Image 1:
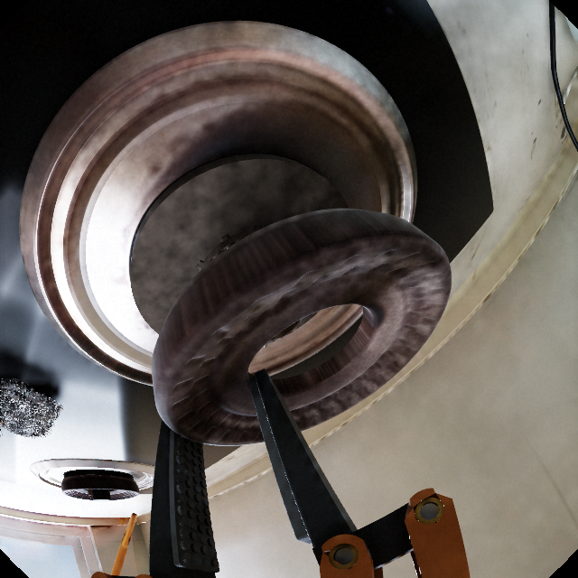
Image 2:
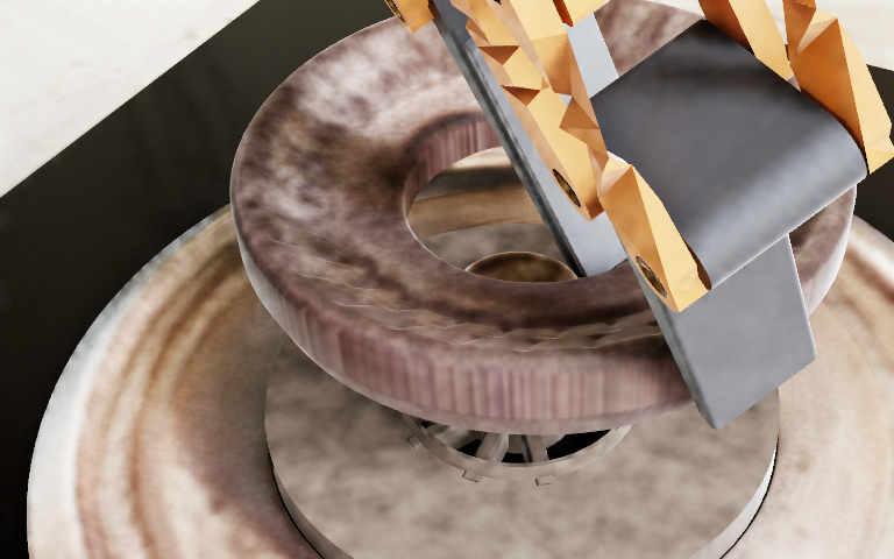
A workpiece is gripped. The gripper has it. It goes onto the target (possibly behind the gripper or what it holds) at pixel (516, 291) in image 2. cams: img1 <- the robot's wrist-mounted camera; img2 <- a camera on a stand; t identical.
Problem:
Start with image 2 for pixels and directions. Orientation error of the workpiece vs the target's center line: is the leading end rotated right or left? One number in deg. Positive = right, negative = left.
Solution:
0
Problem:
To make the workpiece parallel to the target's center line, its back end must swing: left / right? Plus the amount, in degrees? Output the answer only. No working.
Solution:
0 deg
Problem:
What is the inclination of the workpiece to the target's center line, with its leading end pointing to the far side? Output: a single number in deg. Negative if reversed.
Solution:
1
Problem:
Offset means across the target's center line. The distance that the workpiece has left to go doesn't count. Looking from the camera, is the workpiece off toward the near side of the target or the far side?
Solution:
Far side
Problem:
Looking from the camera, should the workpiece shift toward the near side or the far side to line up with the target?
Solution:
Near side
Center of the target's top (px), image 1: [274, 321]
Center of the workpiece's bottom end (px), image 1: [306, 341]
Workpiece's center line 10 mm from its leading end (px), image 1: [317, 360]
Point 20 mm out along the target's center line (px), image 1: [295, 362]
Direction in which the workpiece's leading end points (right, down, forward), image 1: [-0.39, -0.63, 0.67]
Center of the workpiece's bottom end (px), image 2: [538, 221]
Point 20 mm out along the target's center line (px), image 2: [515, 215]
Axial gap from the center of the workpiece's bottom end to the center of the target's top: 8.8 mm
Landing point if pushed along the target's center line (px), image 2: [538, 253]
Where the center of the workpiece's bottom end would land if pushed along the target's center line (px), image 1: [297, 325]
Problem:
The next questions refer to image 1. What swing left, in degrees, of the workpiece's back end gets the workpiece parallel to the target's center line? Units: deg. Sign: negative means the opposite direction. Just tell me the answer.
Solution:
0
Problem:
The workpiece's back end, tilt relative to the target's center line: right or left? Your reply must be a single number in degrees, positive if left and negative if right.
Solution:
0
